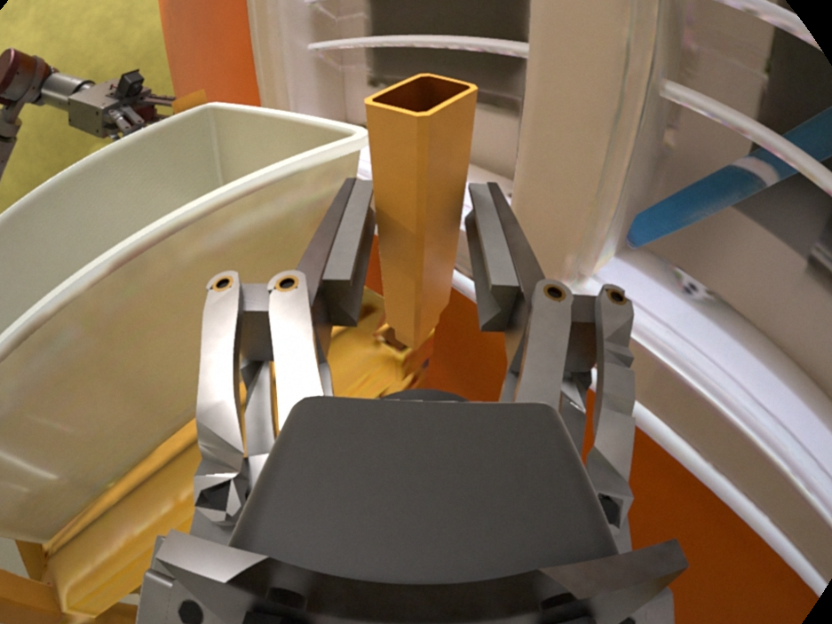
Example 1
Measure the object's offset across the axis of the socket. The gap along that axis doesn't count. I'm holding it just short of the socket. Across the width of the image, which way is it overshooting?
To the right.
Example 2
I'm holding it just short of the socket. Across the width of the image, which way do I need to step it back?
To the left.
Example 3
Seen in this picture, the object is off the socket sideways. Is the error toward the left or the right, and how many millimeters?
Toward the right, 8.6 mm
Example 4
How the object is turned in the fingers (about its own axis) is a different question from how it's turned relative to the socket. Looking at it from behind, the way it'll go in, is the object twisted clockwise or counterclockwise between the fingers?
clockwise
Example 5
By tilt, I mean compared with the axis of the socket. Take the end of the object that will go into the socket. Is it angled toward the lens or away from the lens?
Away from the lens
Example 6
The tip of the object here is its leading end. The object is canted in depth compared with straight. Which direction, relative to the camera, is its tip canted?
Away from the camera
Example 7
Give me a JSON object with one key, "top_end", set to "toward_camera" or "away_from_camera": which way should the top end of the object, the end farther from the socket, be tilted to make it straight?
{"top_end": "away_from_camera"}
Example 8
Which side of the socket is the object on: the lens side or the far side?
the lens side
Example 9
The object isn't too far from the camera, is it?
No, it isn't.
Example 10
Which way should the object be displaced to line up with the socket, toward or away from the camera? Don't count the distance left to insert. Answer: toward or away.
away
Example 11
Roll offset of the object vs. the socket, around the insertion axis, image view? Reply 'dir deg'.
ccw 6.7
